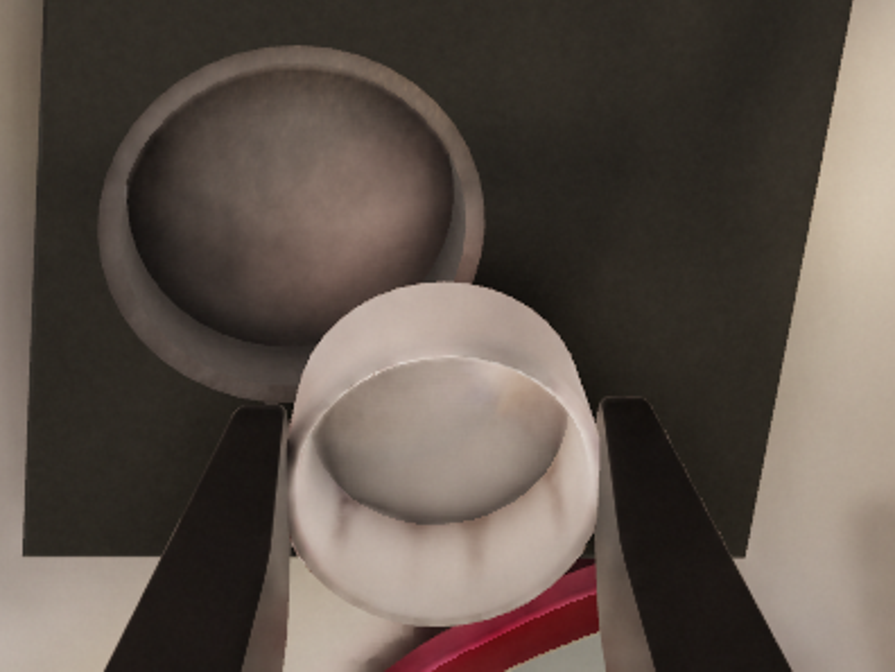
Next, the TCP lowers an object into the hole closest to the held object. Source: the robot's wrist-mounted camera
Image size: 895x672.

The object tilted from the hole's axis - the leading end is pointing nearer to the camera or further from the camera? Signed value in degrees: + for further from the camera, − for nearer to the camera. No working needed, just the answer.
-1

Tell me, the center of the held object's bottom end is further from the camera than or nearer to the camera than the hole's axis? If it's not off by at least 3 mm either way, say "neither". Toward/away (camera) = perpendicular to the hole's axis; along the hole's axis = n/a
further

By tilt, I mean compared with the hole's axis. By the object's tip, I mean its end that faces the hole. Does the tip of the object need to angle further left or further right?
Further left

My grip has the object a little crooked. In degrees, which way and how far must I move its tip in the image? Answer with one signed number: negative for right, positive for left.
6°
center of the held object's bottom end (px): (439, 406)
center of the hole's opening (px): (296, 230)
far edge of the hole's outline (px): (326, 382)
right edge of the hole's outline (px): (464, 199)
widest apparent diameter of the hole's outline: 347 px
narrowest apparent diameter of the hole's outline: 318 px
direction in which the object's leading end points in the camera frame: [-0.11, -0.33, 0.94]
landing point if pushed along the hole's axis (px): (430, 368)
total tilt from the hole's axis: 6°
